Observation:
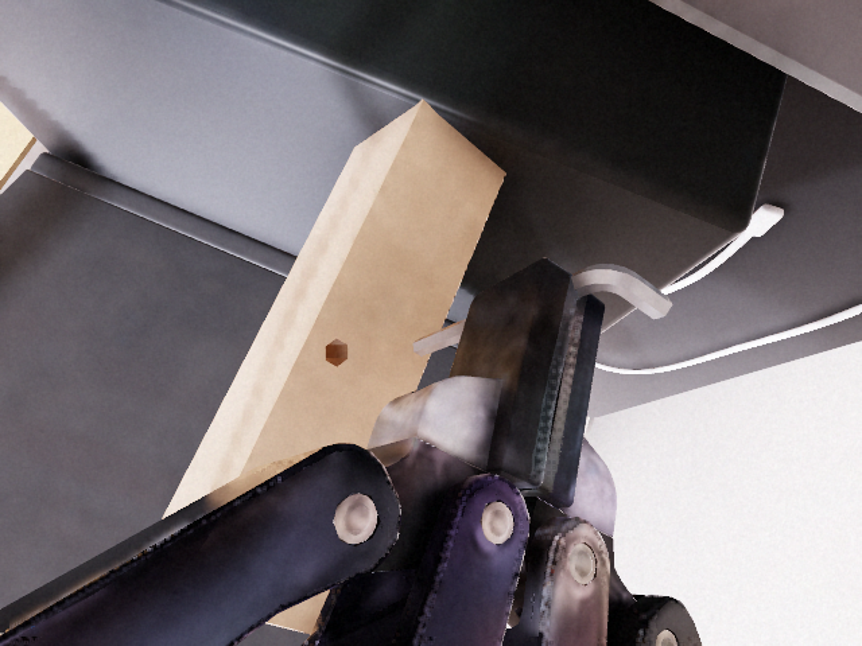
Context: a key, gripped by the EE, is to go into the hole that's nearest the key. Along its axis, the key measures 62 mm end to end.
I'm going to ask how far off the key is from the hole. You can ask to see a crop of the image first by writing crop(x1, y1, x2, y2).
crop(300, 270, 530, 500)
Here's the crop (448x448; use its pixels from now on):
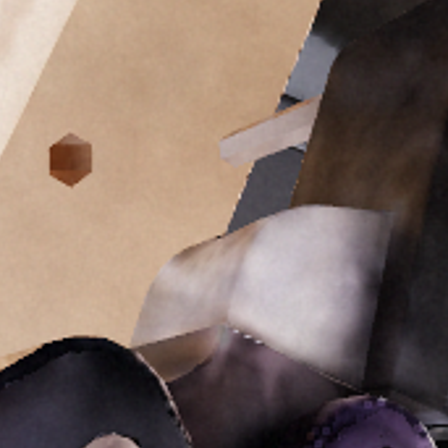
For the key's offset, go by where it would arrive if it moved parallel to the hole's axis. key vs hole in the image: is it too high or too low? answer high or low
high
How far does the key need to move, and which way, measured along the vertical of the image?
1 mm toward the bottom
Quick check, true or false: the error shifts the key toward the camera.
False
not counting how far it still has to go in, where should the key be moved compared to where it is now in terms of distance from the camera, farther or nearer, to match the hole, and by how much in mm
nearer, 9 mm
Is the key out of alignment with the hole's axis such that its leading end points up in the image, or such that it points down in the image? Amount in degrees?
11.0° down
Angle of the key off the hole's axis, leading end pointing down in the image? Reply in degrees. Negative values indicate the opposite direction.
11.0
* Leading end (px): (232, 149)
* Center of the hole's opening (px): (70, 159)
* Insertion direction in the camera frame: [-0.55, 0.04, 0.84]
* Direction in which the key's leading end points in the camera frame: [-0.52, 0.23, 0.82]
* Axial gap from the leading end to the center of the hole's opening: 30 mm
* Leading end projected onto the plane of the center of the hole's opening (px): (126, 150)
